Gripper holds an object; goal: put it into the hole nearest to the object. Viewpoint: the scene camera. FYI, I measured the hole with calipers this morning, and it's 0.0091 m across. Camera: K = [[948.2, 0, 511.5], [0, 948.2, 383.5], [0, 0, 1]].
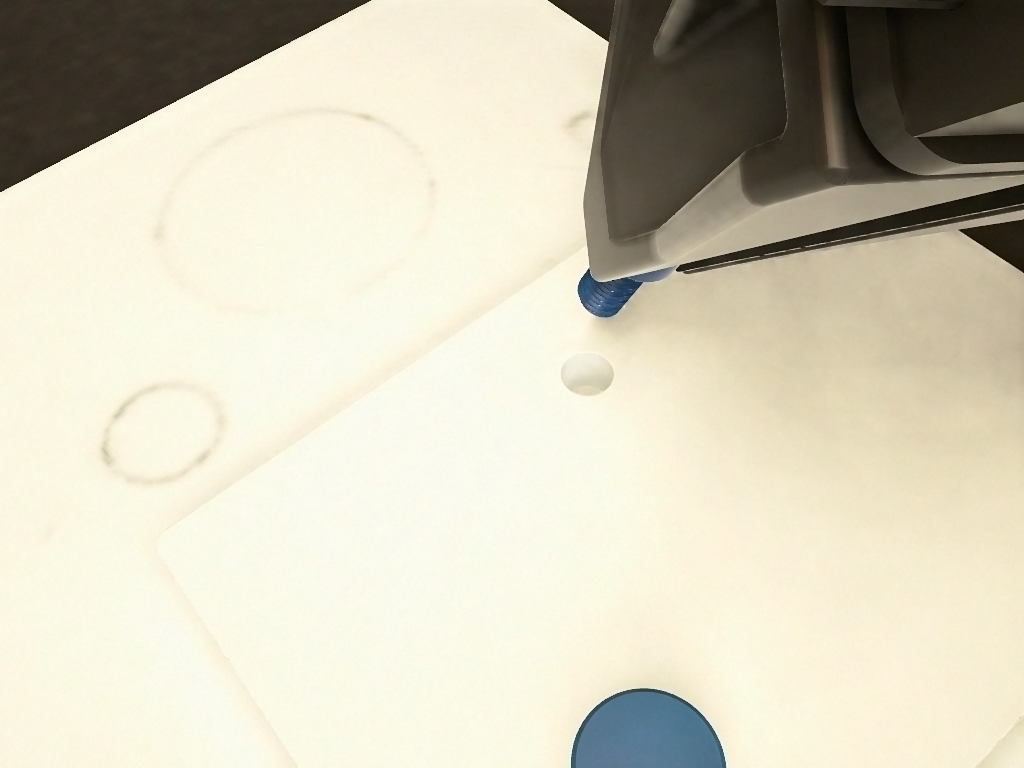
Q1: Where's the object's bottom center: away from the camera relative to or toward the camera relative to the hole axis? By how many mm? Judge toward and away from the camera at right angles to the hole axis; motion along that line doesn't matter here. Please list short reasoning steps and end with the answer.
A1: Bottom at [599, 295], hole at [587, 373]
Gap along the axis ≈ 18.0 mm
Pushed straight in, it lands at [597, 358]
Its miss has a component of 14.7 px away from the camera
Scale that way ≈ 4.65 px/mm
Offset = 14.7 / 4.65 = 3.2 mm
Final answer: Away, 3.2 mm
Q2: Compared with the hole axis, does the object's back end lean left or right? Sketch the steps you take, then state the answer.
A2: Bottom at [599, 295]
10 mm back along its center line: [621, 266]
If it were straight, that would be at [601, 254]
The difference has a component of 21.0 px right
At about 6.56 px/mm, that's 21.0 / 6.56 = 3.2 mm
Its back end leans asin(3.2 / 10) = 19° that way, so its bottom points left
Final answer: Right
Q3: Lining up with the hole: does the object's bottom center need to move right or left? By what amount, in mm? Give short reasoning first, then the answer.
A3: Bottom at [599, 295], hole at [587, 373]
Gap along the axis ≈ 18.0 mm
Pushed straight in, it lands at [597, 358]
Its miss has a component of 9.5 px right
Scale that way ≈ 5.66 px/mm
Offset = 9.5 / 5.66 = 1.7 mm
Final answer: Left, 1.7 mm
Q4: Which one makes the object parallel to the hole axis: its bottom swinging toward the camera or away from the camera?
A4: Toward
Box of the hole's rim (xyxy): [561, 351, 613, 395]
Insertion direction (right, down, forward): [0.05, 0.55, 0.83]
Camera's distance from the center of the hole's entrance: 16.8 cm
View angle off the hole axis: 34°
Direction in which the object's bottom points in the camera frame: [-0.26, 0.35, 0.90]
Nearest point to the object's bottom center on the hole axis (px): [588, 310]
